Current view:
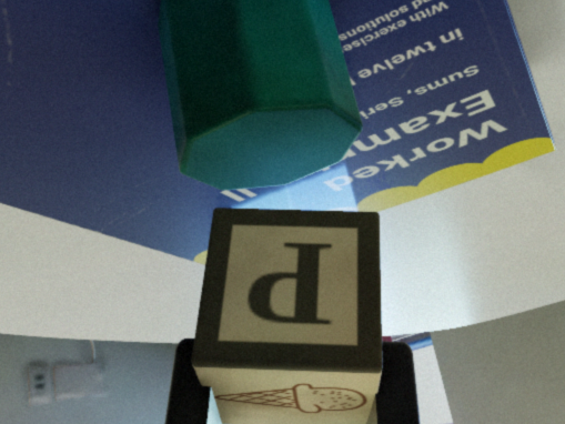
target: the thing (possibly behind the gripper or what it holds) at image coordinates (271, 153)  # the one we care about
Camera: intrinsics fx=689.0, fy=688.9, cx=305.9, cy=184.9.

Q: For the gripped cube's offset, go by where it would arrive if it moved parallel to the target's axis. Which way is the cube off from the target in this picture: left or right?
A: right

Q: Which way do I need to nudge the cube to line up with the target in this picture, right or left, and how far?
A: Left, 1 mm

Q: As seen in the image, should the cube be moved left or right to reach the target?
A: Left

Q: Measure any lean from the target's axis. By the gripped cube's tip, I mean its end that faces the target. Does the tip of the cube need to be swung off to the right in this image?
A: No.

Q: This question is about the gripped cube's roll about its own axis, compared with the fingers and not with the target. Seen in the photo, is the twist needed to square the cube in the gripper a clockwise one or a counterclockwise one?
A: It's a clockwise twist.

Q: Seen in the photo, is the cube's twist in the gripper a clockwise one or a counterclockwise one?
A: It's a counterclockwise twist.

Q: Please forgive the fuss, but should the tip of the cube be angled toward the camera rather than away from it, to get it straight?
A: Yes

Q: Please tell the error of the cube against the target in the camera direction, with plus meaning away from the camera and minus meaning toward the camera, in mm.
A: -9 mm

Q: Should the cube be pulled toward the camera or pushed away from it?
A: pushed
